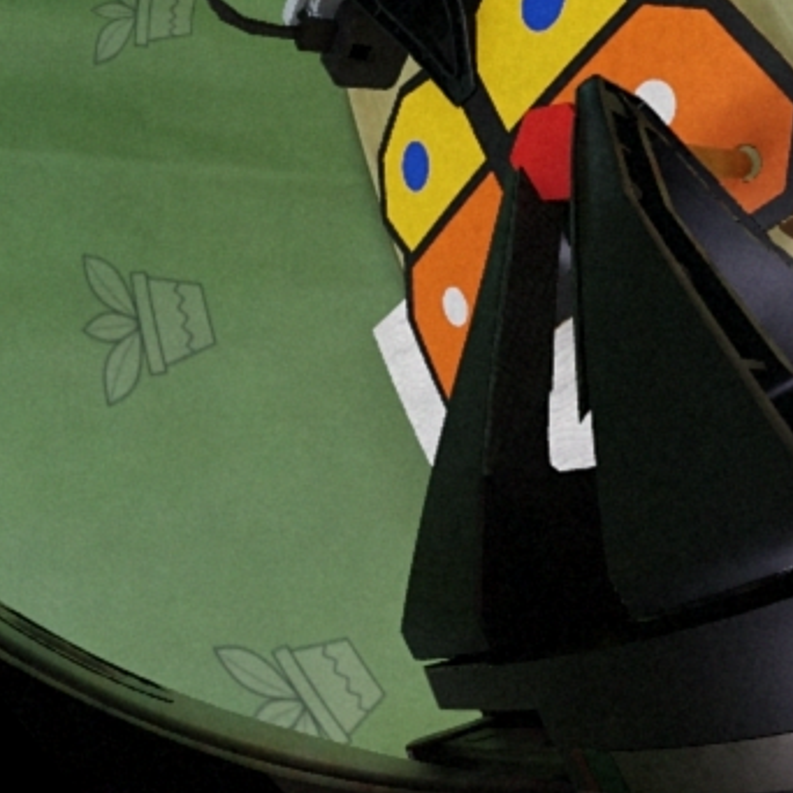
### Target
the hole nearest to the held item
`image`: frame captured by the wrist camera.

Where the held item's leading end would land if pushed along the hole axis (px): (742, 164)
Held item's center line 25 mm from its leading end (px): (702, 162)
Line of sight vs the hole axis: 25.1°
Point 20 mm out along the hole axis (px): (710, 162)
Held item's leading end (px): (741, 164)
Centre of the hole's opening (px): (744, 162)
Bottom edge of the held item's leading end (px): (741, 179)
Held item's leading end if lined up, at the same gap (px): (743, 162)

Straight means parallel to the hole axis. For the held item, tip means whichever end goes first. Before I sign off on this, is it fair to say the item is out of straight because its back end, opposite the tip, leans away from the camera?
No

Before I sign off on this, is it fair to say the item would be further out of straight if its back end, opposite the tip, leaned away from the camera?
No
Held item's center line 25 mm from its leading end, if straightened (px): (696, 165)
